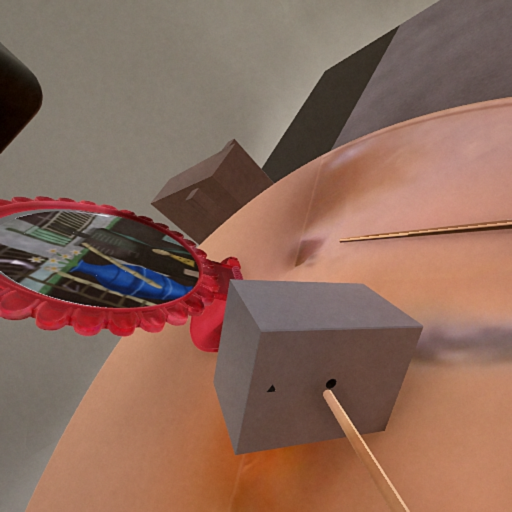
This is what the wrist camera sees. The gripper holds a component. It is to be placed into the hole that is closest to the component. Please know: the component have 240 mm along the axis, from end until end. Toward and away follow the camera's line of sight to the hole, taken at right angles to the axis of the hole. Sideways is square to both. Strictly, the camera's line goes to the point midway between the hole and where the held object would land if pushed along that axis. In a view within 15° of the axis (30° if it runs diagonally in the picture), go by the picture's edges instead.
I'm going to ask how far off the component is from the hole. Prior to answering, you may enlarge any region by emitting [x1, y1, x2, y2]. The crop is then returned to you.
[290, 360, 390, 460]
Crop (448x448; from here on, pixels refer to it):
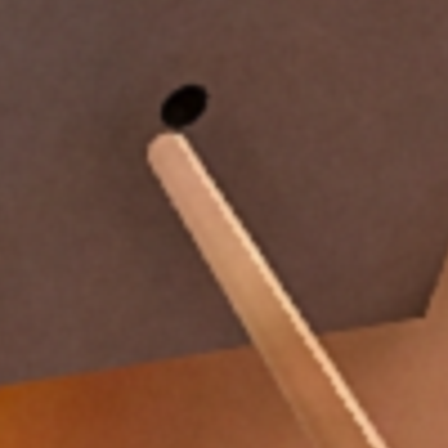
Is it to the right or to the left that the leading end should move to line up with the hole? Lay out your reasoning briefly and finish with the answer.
Leading end at (167, 152), hole at (184, 106)
Gap along the axis ≈ 4.4 mm
Pushed straight in, it lands at (144, 118)
Its miss has a component of 40.1 px to the left
Scale that way ≈ 10.65 px/mm
Offset = 40.1 / 10.65 = 3.8 mm
Final answer: Right
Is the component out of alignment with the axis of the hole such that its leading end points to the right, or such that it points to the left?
Right
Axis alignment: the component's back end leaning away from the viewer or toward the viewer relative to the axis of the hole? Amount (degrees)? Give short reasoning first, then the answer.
Leading end at (167, 152)
30 mm back along its center line: (324, 406)
If it were straight, that would be at (373, 441)
The difference has a component of 48.8 px toward the viewer
At about 7.86 px/mm, that's 48.8 / 7.86 = 6.2 mm
Its back end leans asin(6.2 / 30) = 12° that way, so its leading end points away from the viewer
Final answer: Toward, 12 degrees
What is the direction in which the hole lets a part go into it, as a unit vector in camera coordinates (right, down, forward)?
[-0.32, -0.35, 0.88]
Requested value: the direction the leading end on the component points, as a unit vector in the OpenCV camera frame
[-0.17, -0.21, 0.96]
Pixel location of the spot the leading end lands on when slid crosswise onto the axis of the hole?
(209, 139)
